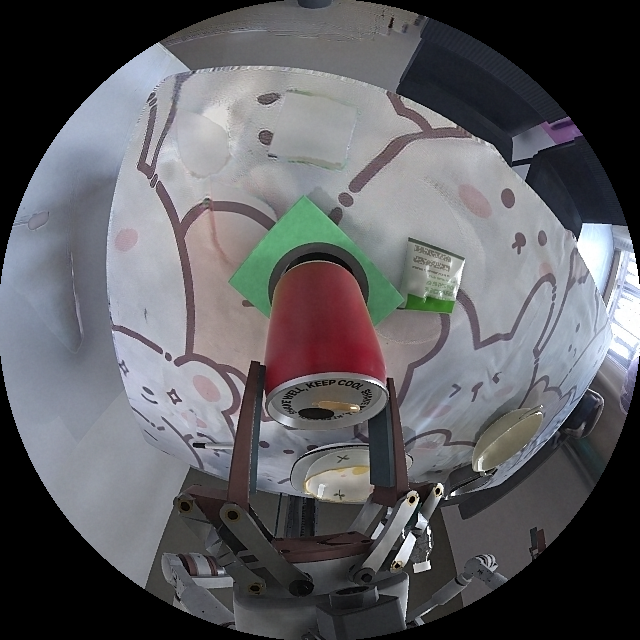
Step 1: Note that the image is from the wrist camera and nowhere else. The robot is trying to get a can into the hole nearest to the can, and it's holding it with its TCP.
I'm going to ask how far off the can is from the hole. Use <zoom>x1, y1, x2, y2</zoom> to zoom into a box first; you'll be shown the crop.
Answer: <zoom>220, 200, 470, 450</zoom>
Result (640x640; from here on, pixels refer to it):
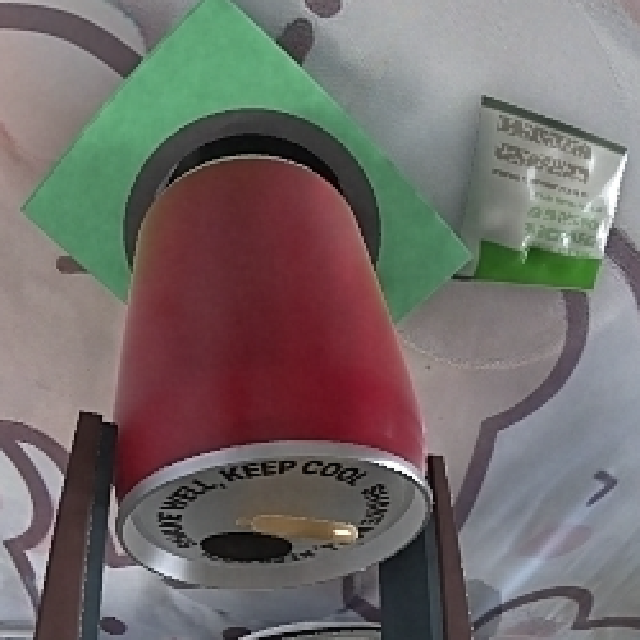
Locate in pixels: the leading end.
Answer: x=248, y=249
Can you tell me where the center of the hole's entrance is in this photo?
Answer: x=251, y=239
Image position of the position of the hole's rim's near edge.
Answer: x=262, y=134
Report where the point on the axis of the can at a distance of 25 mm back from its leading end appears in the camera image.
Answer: x=253, y=307
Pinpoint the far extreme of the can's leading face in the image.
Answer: x=236, y=326
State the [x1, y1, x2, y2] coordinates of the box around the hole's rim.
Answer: [147, 133, 356, 334]
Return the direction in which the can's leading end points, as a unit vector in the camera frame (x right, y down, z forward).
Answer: [-0.07, -0.67, 0.74]
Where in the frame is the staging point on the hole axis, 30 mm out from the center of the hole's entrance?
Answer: x=248, y=272
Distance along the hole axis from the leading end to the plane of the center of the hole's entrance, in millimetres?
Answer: Unclear at this size: about 9 to 28 mm. A closer look would help.
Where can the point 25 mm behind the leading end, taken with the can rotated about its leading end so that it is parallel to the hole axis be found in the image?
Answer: x=244, y=280
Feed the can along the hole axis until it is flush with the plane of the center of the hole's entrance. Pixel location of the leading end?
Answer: x=249, y=238
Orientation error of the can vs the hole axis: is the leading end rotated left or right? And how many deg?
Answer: 7° left
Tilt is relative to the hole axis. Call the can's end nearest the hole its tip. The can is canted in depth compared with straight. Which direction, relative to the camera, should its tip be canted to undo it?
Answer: Away from the camera
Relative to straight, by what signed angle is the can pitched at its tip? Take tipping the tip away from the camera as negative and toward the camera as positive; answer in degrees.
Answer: +18°
